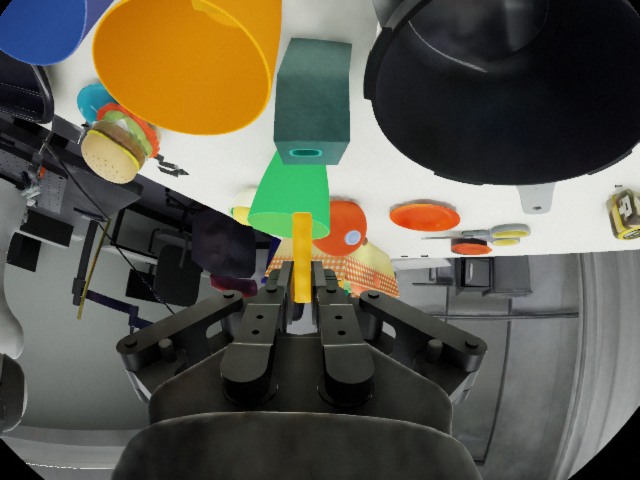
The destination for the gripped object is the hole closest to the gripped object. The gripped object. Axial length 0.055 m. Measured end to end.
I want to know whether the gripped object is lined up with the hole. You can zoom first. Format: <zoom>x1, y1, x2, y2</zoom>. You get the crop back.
<zoom>180, 90, 360, 270</zoom>
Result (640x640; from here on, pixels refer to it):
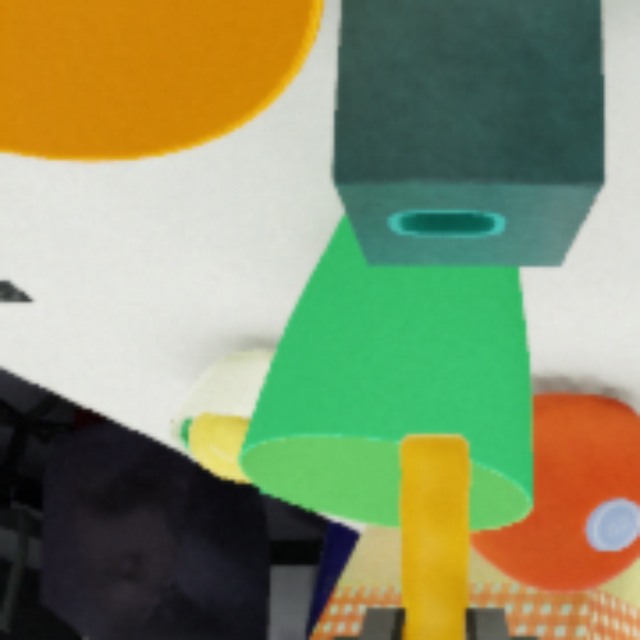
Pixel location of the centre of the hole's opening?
(447, 224)
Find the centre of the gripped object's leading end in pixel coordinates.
(434, 436)
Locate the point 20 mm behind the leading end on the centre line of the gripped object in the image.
(434, 556)
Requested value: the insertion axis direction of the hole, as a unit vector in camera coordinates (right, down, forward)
[0.01, -1.00, -0.06]
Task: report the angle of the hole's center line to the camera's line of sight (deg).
75°
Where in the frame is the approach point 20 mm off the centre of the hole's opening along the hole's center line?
(445, 345)
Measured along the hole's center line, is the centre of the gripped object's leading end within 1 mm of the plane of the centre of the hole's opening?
no
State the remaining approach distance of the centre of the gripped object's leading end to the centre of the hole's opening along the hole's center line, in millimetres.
34.3 mm
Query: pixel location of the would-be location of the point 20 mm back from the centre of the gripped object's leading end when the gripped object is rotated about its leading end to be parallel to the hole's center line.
(433, 558)
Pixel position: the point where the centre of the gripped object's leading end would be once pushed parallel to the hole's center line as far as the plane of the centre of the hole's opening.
(437, 230)
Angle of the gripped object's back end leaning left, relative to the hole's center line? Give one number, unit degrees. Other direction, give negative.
0
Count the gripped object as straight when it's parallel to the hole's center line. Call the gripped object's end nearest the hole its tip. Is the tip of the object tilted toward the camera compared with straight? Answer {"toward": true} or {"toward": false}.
{"toward": true}
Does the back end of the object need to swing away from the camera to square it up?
No
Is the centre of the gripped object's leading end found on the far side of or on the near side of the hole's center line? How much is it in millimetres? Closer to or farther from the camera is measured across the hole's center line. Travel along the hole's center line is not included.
Hard to tell from this view: somewhere between 4.0 mm to the near side and 6.0 mm to the far side. A closer look or another angle would help.
